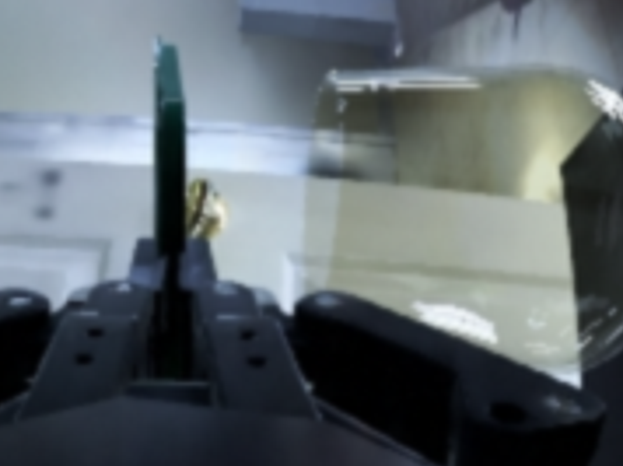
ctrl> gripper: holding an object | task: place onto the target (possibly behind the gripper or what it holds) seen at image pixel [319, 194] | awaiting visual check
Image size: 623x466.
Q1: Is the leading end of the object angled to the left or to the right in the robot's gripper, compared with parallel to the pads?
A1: Right
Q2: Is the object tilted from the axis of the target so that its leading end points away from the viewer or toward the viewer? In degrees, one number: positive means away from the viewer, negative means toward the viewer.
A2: 4
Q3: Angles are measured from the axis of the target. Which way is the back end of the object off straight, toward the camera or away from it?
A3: Toward the camera, by 4°.
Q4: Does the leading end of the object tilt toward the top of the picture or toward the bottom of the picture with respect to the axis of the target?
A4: Up
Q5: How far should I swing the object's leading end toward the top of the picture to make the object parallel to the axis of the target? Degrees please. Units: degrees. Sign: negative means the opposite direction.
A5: -4
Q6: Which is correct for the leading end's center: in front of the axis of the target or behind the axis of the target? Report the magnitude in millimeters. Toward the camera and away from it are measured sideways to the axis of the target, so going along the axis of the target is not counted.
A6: Hard to tell from this view: probably between 20 mm in front and 9 mm behind. A closer look or another angle would help.
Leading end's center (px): (178, 219)
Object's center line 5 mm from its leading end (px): (160, 219)
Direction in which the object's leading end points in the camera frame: [1.00, -0.01, 0.01]
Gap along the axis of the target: 39 mm
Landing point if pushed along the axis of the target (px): (320, 229)
